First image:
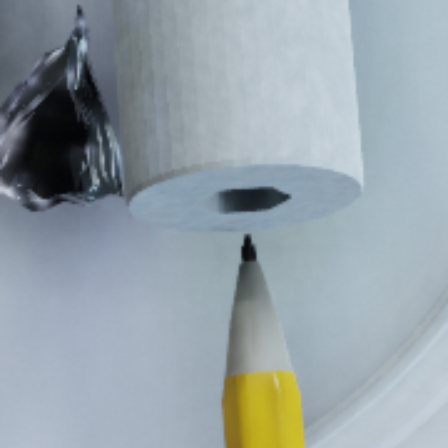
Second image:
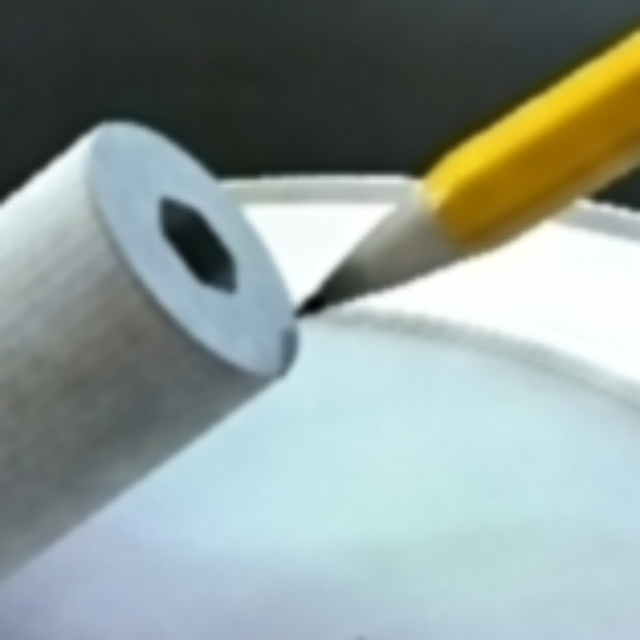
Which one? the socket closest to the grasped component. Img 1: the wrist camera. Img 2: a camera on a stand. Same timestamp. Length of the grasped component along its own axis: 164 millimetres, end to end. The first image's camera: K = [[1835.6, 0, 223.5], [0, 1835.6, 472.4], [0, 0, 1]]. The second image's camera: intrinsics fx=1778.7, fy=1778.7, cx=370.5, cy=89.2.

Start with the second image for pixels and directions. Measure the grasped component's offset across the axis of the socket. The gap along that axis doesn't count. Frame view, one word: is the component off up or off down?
down

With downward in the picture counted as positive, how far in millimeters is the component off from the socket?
+8.1 mm

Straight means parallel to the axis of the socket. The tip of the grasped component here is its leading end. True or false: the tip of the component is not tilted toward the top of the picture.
False

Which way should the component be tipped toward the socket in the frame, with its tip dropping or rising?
dropping

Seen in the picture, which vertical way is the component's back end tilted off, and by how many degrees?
Down, 4°

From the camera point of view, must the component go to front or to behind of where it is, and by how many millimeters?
To front, 5.0 mm

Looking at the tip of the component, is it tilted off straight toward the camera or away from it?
Toward
